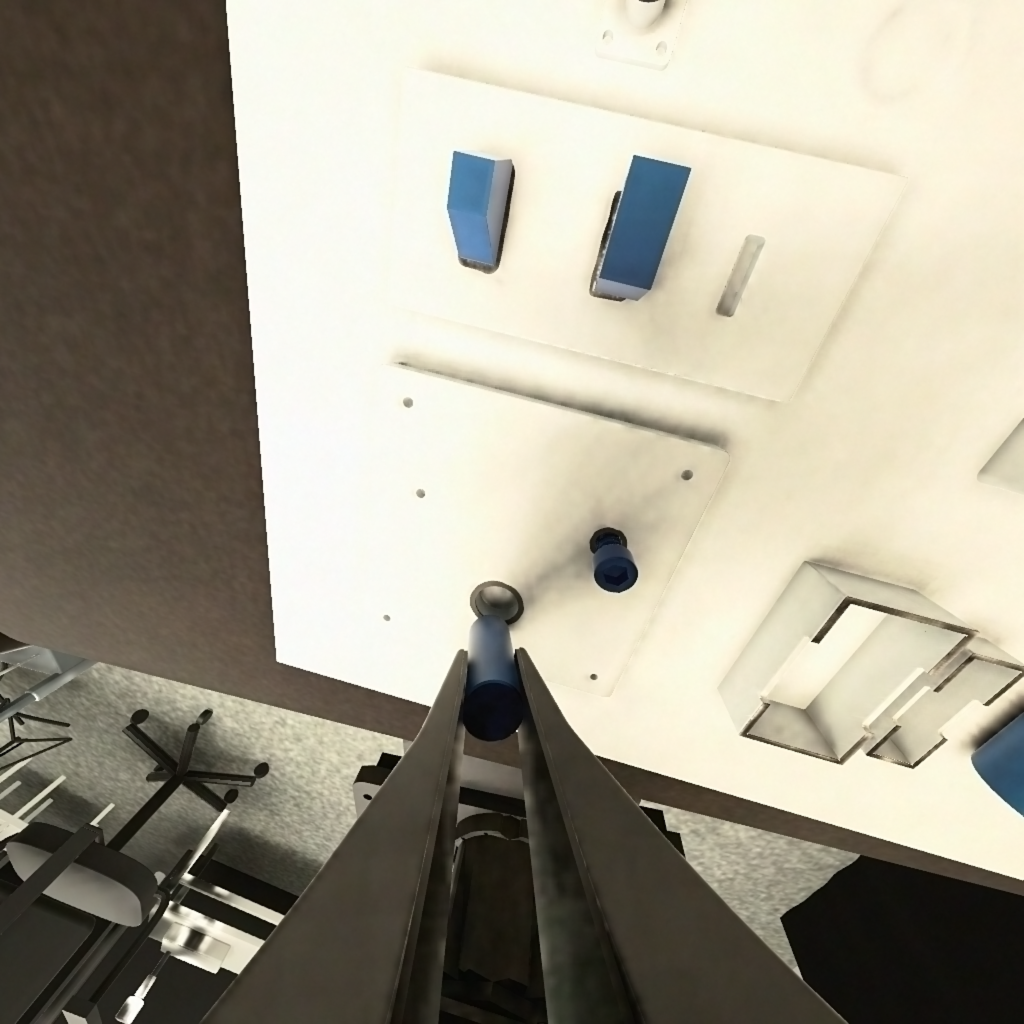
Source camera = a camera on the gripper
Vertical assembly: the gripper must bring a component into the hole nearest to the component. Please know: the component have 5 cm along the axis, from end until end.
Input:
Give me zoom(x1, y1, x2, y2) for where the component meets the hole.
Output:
zoom(370, 530, 660, 820)
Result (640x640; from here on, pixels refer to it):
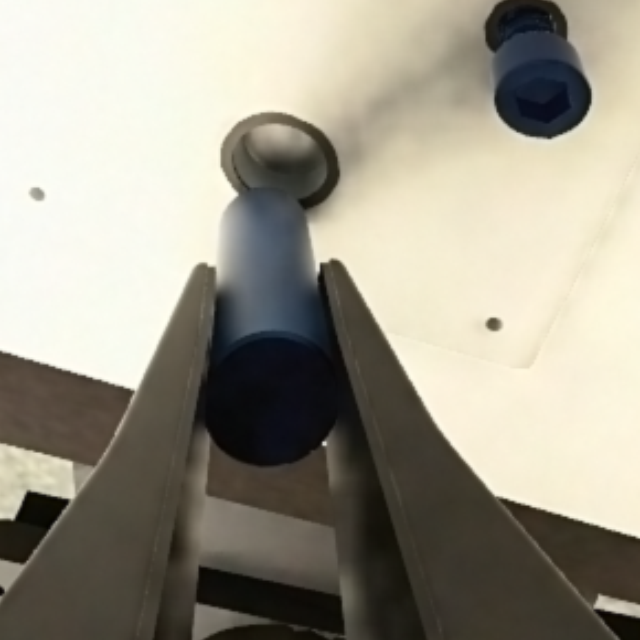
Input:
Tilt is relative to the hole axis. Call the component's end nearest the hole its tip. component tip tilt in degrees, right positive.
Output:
-7
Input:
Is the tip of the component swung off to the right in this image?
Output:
No.
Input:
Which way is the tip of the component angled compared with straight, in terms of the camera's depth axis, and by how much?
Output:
Away from the camera, 24°
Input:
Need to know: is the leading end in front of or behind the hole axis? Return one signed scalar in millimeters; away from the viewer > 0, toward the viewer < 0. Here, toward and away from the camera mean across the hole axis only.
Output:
11
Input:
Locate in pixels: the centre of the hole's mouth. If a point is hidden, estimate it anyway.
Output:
(279, 164)
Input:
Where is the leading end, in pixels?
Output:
(263, 230)
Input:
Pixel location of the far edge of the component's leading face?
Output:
(253, 273)
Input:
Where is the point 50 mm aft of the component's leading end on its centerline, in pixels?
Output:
(271, 400)
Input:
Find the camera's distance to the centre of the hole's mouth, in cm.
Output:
14.2 cm
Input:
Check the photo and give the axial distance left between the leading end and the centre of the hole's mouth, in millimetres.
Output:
5 mm
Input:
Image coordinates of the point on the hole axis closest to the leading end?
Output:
(274, 183)
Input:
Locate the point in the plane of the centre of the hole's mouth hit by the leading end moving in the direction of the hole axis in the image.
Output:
(268, 210)
